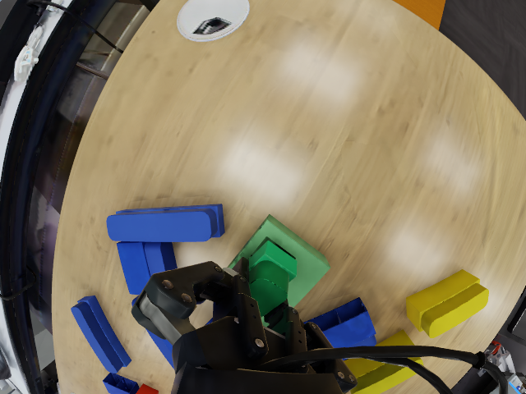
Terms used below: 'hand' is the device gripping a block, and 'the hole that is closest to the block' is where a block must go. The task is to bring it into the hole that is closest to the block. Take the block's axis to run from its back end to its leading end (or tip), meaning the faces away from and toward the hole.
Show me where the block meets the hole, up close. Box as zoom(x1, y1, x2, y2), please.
zoom(170, 180, 330, 340)
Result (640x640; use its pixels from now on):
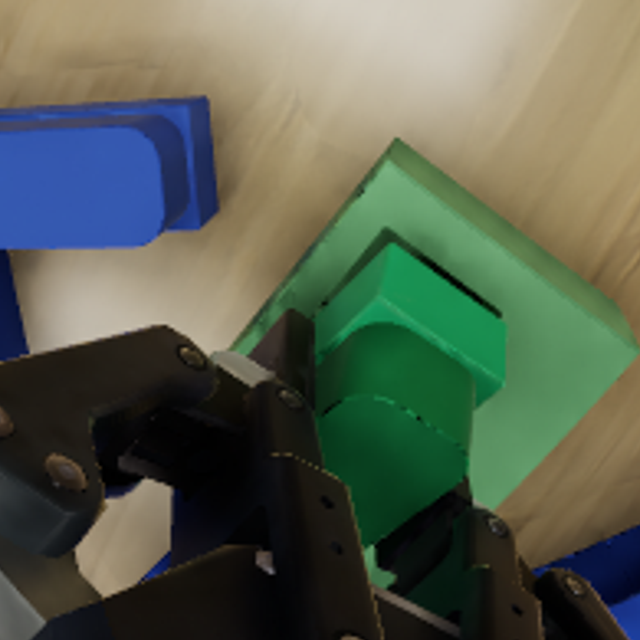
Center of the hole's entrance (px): (356, 374)
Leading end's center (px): (358, 369)
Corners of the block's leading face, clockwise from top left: (224, 404), (391, 240), (509, 325), (331, 473)
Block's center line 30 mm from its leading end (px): (333, 467)
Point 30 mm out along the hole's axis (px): (341, 432)
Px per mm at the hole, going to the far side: 3.9
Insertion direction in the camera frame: [0.09, -0.08, 0.99]
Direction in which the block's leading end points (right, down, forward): [0.15, -0.38, 0.92]
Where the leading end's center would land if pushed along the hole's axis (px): (363, 350)
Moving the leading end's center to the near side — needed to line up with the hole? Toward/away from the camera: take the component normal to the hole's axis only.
No
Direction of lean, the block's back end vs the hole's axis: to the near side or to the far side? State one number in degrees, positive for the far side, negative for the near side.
18
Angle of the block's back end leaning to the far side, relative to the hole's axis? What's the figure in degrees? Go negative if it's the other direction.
18
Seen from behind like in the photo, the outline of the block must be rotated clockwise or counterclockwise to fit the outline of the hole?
counterclockwise
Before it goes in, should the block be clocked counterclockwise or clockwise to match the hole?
counterclockwise
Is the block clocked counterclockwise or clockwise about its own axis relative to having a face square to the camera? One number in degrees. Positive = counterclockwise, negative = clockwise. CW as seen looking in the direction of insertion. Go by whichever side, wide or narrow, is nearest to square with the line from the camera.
-27
